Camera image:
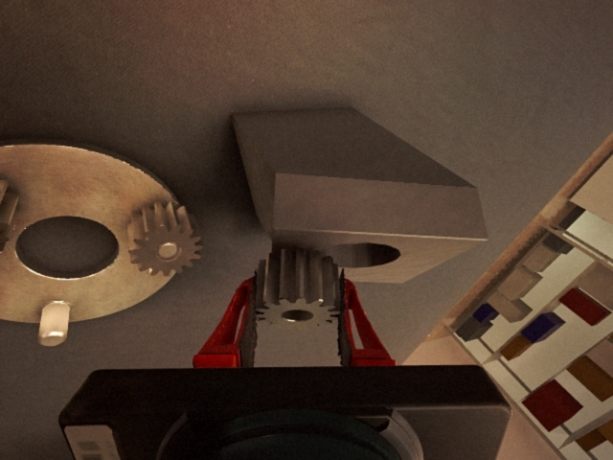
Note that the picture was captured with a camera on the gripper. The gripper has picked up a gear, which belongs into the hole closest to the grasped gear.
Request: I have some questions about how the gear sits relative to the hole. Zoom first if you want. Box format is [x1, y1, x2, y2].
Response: [120, 60, 490, 430]
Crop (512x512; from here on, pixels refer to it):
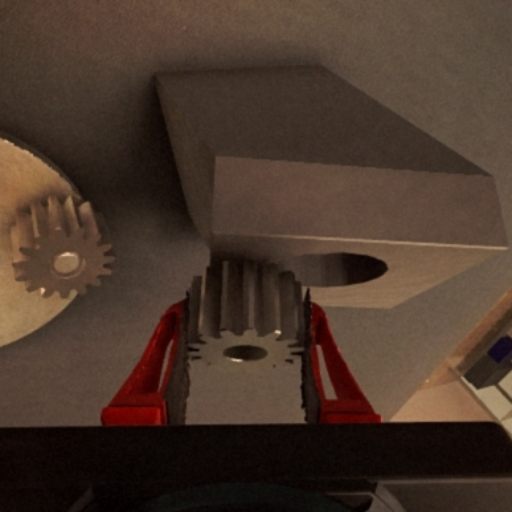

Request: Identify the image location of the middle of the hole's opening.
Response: (326, 272)

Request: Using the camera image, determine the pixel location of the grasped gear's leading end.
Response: (245, 288)

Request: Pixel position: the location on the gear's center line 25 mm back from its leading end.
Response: (245, 352)

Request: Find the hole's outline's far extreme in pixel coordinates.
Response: (322, 287)

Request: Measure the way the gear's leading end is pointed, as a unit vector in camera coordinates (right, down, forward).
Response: [-0.01, -0.81, 0.58]

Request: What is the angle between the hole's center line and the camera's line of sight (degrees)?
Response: 73°

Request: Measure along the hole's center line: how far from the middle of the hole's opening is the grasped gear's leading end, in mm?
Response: 7.0 mm

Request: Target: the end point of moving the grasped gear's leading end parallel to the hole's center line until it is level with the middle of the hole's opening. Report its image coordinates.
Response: (246, 270)

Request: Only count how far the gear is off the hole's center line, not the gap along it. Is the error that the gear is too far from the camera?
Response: No

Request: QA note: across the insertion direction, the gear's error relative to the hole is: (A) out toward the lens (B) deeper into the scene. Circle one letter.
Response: A

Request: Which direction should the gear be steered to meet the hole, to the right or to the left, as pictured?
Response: It should be steered to the right.

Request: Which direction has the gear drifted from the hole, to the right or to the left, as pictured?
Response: It has drifted to the left.

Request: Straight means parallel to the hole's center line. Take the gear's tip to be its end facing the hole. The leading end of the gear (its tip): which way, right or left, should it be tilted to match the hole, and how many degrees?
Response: Right, 2°

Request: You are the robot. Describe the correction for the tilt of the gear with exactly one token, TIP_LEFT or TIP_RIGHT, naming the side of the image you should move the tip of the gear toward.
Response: TIP_RIGHT

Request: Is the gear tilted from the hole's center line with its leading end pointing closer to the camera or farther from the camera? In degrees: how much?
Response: Farther, 14°

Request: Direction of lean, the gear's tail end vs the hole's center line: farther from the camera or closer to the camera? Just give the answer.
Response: Closer
